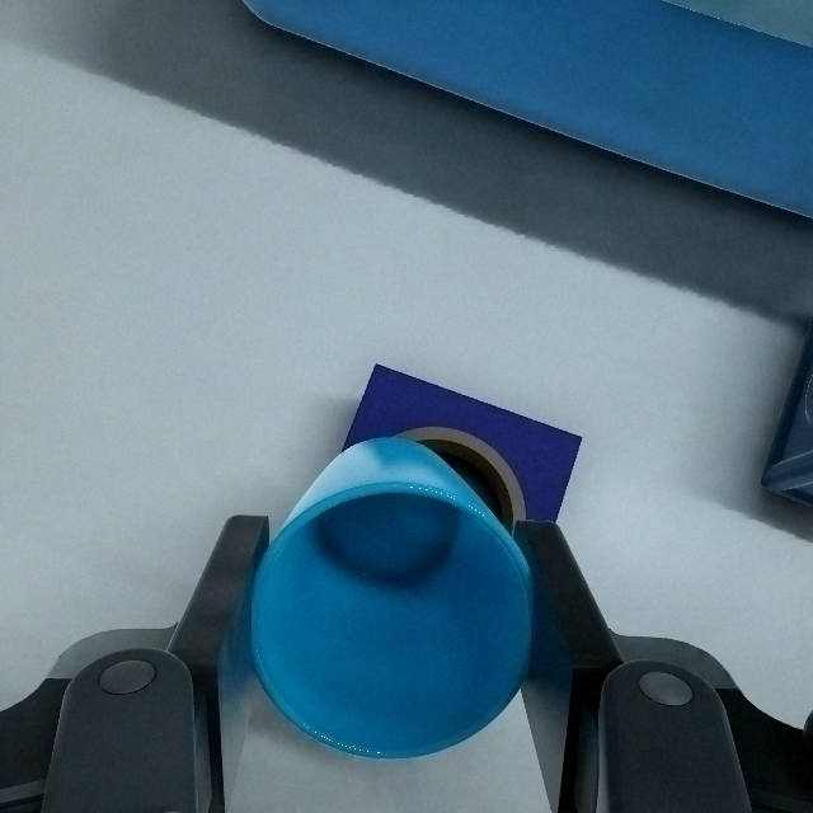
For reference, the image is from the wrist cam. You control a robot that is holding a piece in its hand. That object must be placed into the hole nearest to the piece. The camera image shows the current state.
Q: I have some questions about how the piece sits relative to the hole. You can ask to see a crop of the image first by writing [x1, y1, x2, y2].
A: [180, 220, 650, 690]
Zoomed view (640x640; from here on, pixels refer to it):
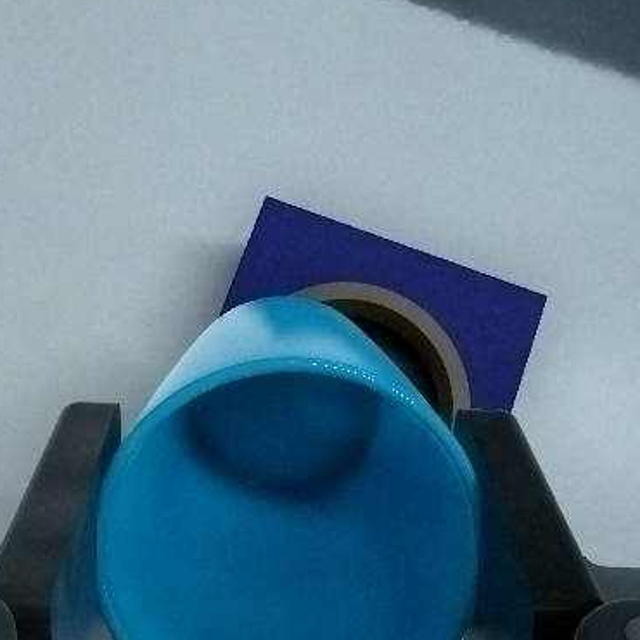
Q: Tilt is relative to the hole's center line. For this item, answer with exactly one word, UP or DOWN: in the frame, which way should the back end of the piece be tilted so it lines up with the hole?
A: UP
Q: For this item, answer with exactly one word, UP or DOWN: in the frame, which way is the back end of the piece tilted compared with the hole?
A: DOWN
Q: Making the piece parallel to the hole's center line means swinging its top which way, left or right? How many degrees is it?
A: 1 degree left
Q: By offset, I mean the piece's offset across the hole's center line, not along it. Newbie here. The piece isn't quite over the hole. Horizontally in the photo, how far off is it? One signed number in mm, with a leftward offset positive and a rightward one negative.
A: +10 mm
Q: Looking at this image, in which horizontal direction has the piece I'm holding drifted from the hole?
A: To the left.
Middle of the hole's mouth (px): (346, 403)
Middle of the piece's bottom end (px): (282, 395)
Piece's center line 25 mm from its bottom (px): (285, 454)
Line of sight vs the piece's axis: 17 degrees
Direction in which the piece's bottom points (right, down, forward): [-0.04, -0.16, 0.99]
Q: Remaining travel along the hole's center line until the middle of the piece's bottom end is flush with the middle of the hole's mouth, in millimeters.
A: Can't tell exactly when looking along the axis: roughly 5 to 23 mm. A side view would help.
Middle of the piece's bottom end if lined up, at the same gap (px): (352, 394)
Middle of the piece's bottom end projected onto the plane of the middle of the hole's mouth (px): (282, 405)
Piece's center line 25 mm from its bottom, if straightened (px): (283, 374)
